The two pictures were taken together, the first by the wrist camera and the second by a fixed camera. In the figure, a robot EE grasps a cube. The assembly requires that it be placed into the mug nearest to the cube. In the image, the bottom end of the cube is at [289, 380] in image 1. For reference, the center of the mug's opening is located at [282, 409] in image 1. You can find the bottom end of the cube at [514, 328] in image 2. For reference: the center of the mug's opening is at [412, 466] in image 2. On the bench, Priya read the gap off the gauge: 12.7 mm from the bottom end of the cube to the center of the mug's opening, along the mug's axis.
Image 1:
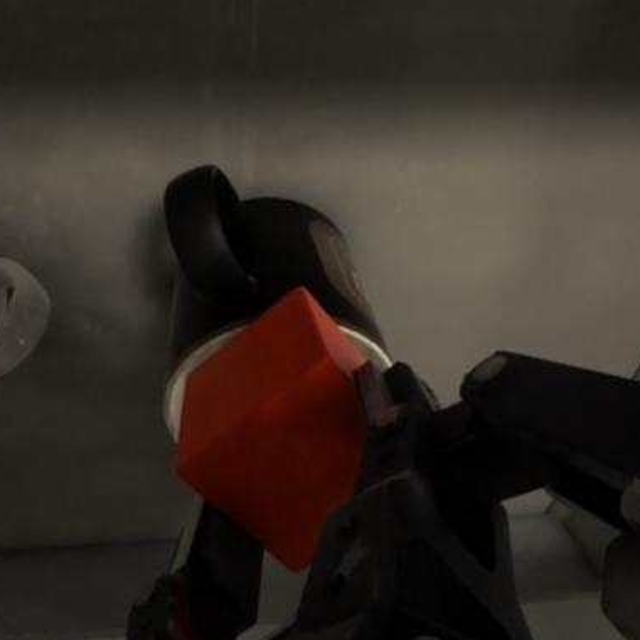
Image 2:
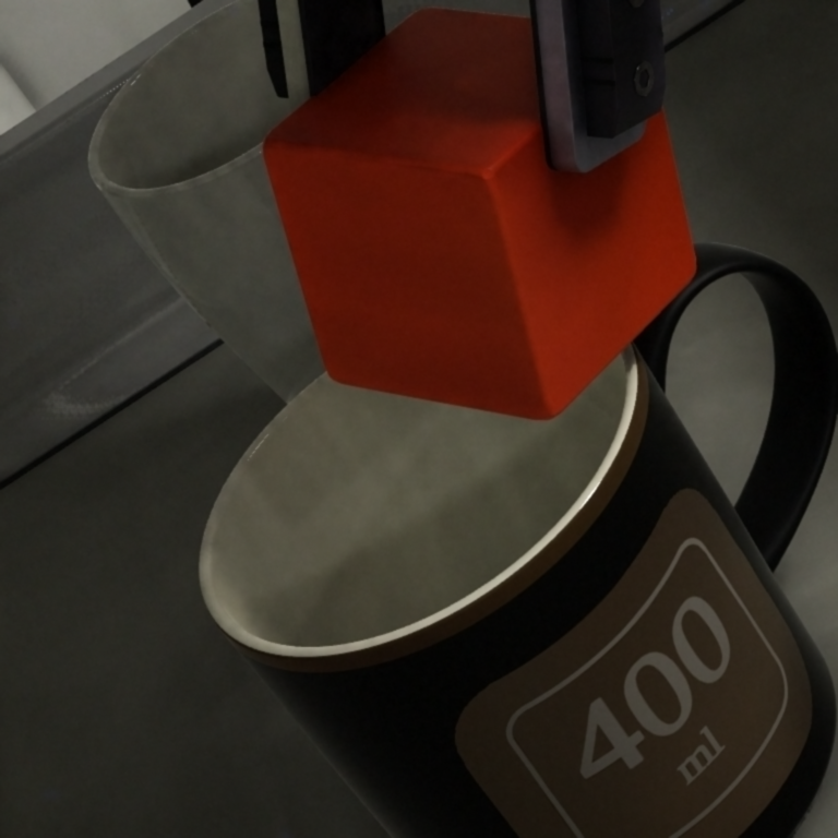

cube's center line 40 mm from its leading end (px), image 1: [306, 454]
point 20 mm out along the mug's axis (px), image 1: [287, 451]
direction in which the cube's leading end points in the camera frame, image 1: [-0.09, -0.42, 0.90]
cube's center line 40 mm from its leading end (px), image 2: [465, 132]
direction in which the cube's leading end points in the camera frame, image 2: [0.22, 0.82, 0.52]
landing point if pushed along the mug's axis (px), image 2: [547, 379]
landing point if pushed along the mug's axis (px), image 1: [285, 354]
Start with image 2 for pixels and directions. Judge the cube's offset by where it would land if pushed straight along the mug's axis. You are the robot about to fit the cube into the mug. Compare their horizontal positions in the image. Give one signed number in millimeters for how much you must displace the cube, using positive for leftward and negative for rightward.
+28.8 mm
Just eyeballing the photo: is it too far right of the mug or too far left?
It's too far right.
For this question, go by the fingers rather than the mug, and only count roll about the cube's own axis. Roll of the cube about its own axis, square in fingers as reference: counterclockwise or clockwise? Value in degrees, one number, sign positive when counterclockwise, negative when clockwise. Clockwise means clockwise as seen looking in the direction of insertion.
-1
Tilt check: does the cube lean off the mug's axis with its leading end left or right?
left
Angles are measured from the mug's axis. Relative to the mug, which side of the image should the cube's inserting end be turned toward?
Right
